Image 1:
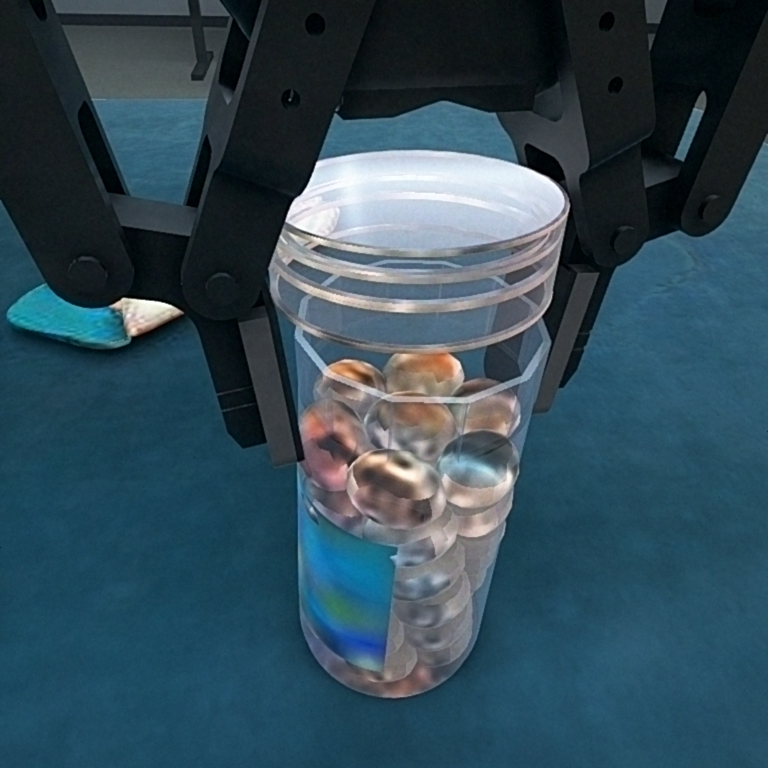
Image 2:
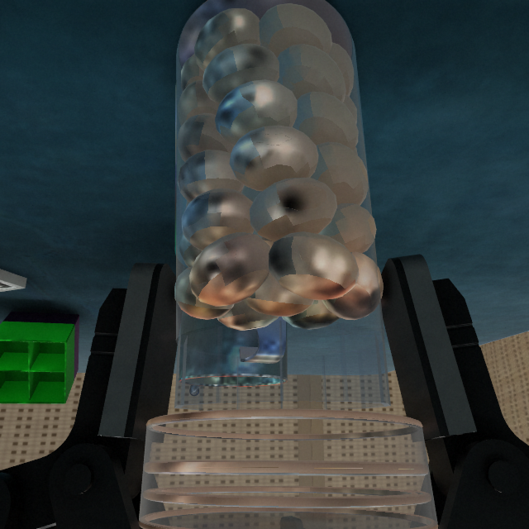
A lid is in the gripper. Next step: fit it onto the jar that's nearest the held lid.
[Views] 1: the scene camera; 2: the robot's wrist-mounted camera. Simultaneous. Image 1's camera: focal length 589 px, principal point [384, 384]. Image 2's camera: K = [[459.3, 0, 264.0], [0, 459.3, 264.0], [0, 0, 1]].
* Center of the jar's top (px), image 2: [282, 407]

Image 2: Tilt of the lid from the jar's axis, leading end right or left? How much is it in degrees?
1 degree right

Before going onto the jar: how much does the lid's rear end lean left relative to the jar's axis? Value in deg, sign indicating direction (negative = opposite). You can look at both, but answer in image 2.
1
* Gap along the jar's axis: 3.9 mm
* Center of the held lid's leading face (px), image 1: [410, 280]
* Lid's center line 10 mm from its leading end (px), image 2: [283, 477]
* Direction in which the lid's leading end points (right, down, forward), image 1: [0.00, 0.81, 0.59]
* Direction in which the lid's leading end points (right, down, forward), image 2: [0.01, -0.91, 0.41]
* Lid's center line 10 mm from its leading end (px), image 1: [411, 231]

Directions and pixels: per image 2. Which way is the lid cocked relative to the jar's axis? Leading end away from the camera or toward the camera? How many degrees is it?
4 degrees away

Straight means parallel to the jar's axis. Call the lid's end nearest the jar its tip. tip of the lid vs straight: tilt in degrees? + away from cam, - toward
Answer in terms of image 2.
+4°
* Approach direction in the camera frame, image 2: [-0.01, -0.94, 0.34]
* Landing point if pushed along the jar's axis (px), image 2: [282, 405]
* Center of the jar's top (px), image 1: [421, 320]
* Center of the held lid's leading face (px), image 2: [282, 424]
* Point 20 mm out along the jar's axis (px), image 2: [284, 505]

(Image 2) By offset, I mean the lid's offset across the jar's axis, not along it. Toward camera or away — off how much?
8.6 mm toward the camera.
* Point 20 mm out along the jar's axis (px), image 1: [430, 222]
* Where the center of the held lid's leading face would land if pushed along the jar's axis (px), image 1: [408, 296]

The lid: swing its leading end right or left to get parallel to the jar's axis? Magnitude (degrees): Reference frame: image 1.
2 degrees left
